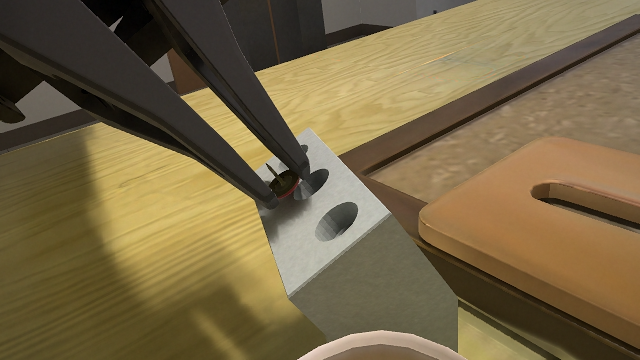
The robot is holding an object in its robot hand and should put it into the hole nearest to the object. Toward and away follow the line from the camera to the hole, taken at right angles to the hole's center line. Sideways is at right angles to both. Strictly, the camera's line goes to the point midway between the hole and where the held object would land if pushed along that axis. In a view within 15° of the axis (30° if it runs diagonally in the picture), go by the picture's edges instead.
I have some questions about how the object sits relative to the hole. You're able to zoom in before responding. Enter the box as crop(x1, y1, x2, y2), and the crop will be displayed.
crop(240, 140, 350, 250)
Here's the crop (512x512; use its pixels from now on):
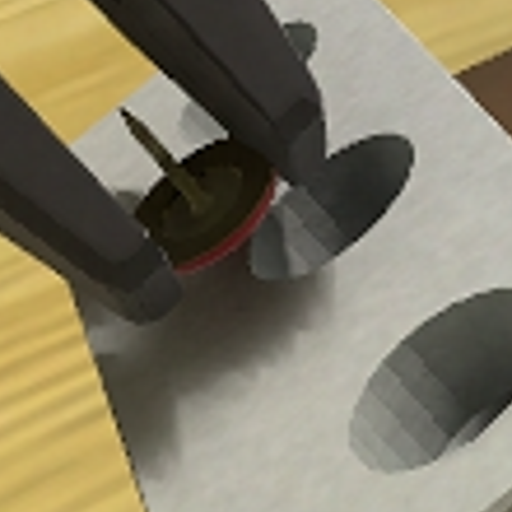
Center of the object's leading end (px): [222, 226]
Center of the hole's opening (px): [330, 205]
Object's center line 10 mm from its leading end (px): [127, 116]
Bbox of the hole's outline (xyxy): [249, 132, 414, 280]
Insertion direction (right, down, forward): [0.58, 0.69, 0.42]
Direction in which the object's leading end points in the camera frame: [0.52, 0.66, 0.55]
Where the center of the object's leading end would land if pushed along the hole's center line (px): [252, 260]

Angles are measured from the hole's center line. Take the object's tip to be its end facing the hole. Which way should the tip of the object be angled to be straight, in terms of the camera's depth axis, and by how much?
Toward the camera, 8°
